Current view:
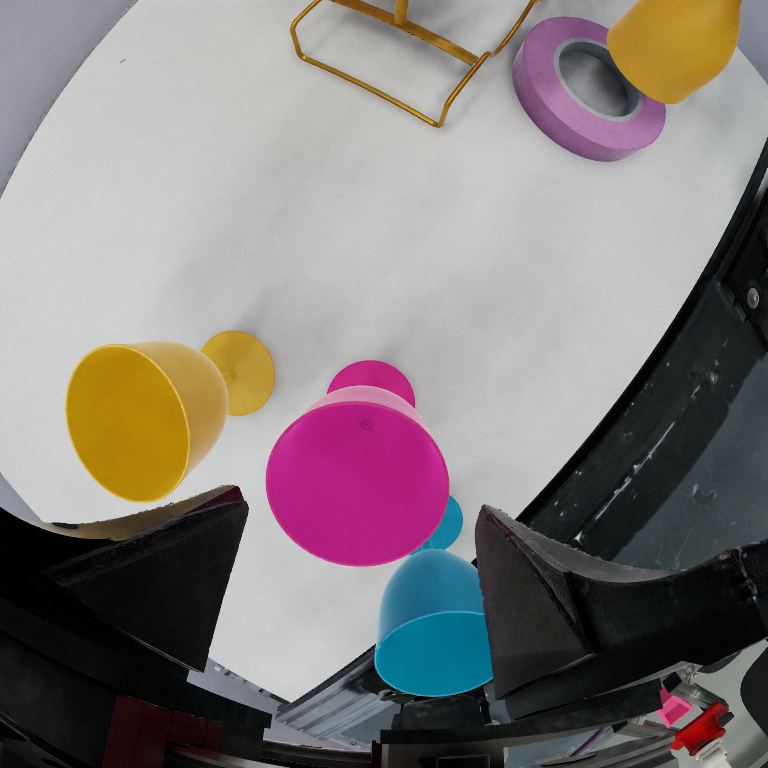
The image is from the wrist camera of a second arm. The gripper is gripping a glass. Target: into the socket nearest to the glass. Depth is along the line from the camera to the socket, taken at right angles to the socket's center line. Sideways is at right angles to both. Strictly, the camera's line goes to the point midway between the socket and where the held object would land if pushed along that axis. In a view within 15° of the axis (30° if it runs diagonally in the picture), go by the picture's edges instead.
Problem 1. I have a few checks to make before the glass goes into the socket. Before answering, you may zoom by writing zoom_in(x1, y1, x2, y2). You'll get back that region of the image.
zoom_in(510, 0, 700, 190)
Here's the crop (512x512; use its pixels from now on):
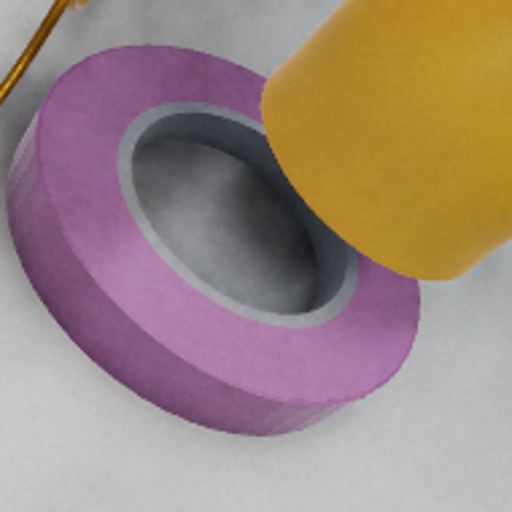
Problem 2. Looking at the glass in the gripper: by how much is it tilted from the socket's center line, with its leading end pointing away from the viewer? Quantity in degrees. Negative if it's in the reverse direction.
1
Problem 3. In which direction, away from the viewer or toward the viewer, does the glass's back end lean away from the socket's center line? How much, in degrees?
1 degree toward
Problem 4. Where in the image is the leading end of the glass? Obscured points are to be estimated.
(378, 164)
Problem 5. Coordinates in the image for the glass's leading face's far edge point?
(426, 118)
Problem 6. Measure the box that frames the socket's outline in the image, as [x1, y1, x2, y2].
[131, 112, 346, 314]
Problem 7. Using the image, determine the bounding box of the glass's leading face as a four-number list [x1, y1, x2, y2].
[260, 59, 483, 281]
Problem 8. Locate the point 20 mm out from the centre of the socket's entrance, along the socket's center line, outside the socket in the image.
(271, 181)
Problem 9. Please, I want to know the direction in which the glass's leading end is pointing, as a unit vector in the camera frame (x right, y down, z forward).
[0.02, -0.19, 0.98]
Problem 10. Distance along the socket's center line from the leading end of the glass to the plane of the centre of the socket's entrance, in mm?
54 mm
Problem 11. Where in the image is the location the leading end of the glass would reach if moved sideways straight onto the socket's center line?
(322, 130)
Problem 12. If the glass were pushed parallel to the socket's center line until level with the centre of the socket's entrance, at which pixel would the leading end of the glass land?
(294, 236)
